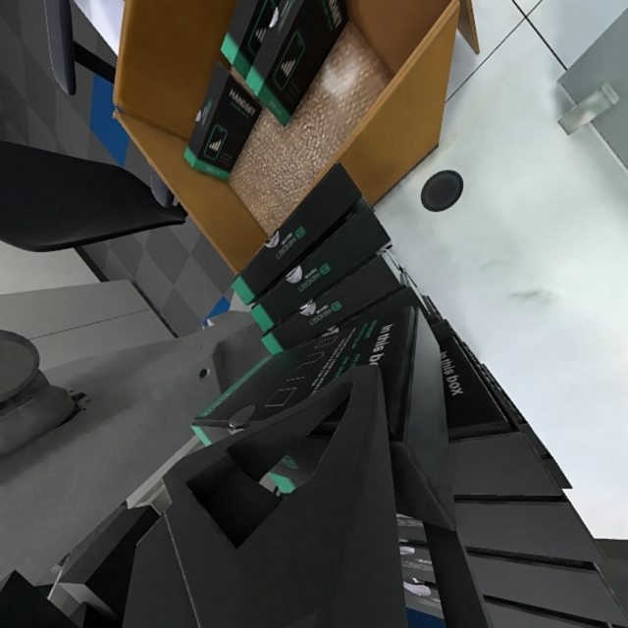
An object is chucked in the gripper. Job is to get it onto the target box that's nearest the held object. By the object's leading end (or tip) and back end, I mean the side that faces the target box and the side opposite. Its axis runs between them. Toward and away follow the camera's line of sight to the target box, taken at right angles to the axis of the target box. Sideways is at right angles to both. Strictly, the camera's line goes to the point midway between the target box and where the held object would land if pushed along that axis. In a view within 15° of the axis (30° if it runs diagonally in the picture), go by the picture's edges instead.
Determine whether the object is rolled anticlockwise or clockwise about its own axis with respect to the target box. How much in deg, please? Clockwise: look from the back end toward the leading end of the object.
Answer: clockwise, 6 degrees
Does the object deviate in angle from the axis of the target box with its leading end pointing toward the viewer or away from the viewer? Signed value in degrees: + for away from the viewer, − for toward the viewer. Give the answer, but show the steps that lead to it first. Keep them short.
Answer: If it were straight, the object would be seen about 36° from end-on
It's seen about 45° from end-on
Its back end leans 45 - 36 = 9° away from the viewer, so its leading end points toward the viewer
Answer: -9
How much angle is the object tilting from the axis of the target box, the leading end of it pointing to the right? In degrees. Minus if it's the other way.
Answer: +2
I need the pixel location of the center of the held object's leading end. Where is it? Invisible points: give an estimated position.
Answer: [327, 352]
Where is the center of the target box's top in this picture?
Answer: [339, 343]
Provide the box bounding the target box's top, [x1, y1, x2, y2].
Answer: [278, 284, 432, 380]
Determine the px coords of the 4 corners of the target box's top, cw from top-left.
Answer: [278, 359], [410, 284], [432, 317], [293, 380]
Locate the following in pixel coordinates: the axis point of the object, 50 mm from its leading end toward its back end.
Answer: [302, 385]
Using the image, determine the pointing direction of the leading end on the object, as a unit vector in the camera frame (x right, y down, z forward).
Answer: [0.47, -0.41, 0.78]
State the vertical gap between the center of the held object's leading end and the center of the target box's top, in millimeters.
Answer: 33.0 mm
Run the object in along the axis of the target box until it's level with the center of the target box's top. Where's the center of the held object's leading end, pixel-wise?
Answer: [335, 339]
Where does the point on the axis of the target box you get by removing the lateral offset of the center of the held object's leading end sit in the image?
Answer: [330, 357]
